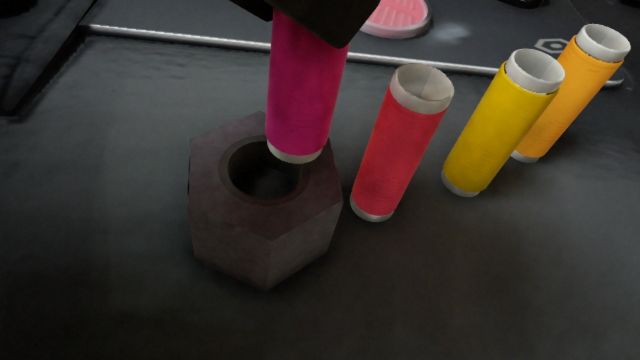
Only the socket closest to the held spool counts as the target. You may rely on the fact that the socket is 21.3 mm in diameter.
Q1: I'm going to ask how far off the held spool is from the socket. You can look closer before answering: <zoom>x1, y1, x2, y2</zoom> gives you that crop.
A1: <zoom>170, 30, 410, 270</zoom>
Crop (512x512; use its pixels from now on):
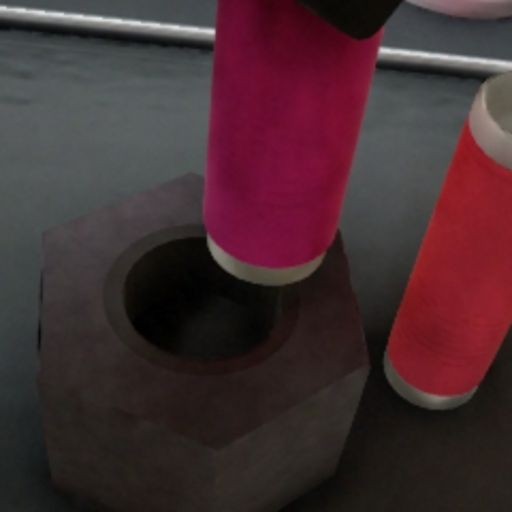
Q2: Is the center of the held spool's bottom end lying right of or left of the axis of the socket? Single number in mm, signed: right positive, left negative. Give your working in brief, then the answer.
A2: Leading end at (266, 242), socket at (203, 295)
Gap along the axis ≈ 0.9 mm
Pushed straight in, it lands at (265, 246)
Its miss has a component of 56.1 px right
Scale that way ≈ 7.24 px/mm
Offset = 56.1 / 7.24 = 7.7 mm
Answer: 7.7
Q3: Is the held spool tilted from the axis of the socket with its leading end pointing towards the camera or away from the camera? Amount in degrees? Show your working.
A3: If it were straight, the held spool would be seen about 43° from end-on
It's seen about 43° from end-on
Its tail end leans 43 - 43 = 0°
Answer: 0°
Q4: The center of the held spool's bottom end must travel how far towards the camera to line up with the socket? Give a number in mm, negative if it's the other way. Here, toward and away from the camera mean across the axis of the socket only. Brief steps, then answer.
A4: Leading end at (266, 242), socket at (203, 295)
Gap along the axis ≈ 0.9 mm
Pushed straight in, it lands at (265, 246)
Its miss has a component of 56.2 px away from the camera
Scale that way ≈ 5.41 px/mm
Offset = 56.2 / 5.41 = 10.4 mm
Answer: 10.4
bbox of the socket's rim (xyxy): [122, 237, 282, 359]
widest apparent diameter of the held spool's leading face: 119 px
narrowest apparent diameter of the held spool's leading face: 86 px
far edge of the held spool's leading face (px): (270, 200)
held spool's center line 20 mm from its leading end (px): (283, 133)
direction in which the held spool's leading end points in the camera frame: [-0.15, 0.61, 0.77]
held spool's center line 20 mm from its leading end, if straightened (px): (283, 133)
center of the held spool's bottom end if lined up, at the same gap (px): (203, 290)
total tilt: 0°
